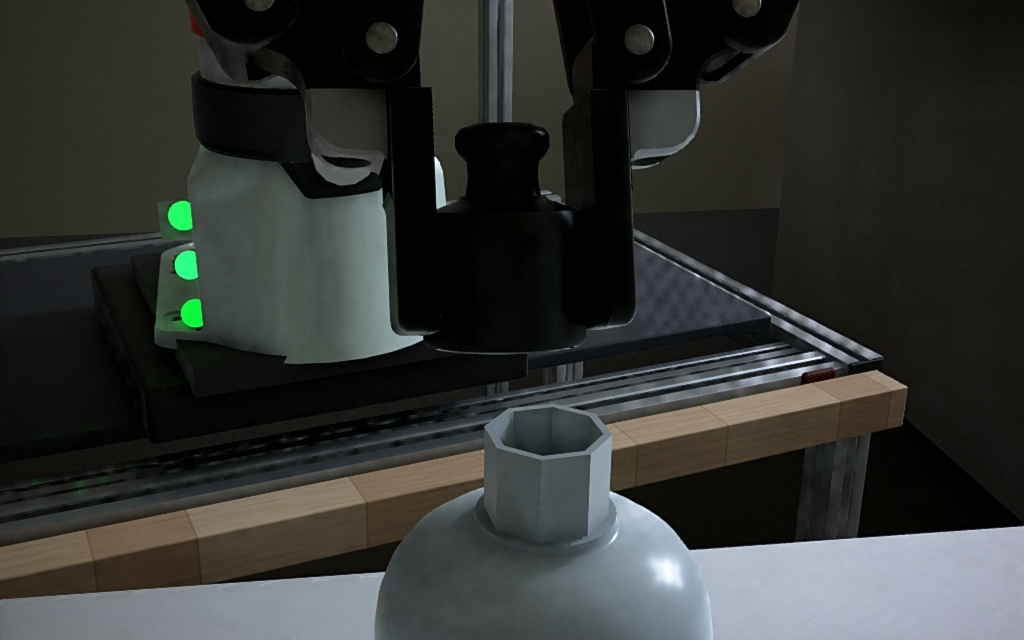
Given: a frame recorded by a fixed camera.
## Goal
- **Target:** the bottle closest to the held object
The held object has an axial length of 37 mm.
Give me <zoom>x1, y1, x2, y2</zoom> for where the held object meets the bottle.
<zoom>190, 20, 790, 620</zoom>
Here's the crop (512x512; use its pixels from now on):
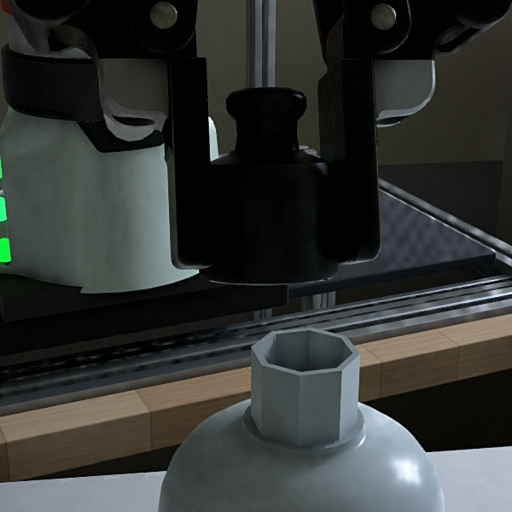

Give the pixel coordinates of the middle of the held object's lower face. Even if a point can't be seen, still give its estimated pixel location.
(269, 276)

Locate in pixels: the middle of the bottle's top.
(305, 350)

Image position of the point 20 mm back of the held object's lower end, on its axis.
(267, 174)

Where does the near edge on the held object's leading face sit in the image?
(266, 286)

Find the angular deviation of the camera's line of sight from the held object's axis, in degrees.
83°

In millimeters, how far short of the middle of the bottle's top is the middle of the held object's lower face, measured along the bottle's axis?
18.0 mm

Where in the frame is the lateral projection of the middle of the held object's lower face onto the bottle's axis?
(307, 269)

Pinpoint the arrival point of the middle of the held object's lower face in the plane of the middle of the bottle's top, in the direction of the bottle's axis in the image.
(268, 358)

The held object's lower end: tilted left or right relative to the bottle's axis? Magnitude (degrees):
Right, 2°

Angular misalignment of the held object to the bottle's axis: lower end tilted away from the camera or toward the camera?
Toward

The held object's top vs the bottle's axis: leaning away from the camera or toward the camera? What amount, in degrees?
Away, 15°

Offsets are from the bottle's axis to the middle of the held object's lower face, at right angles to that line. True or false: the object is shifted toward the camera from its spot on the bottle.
True

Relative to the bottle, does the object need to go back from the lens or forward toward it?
Back from the lens, 4.3 mm.
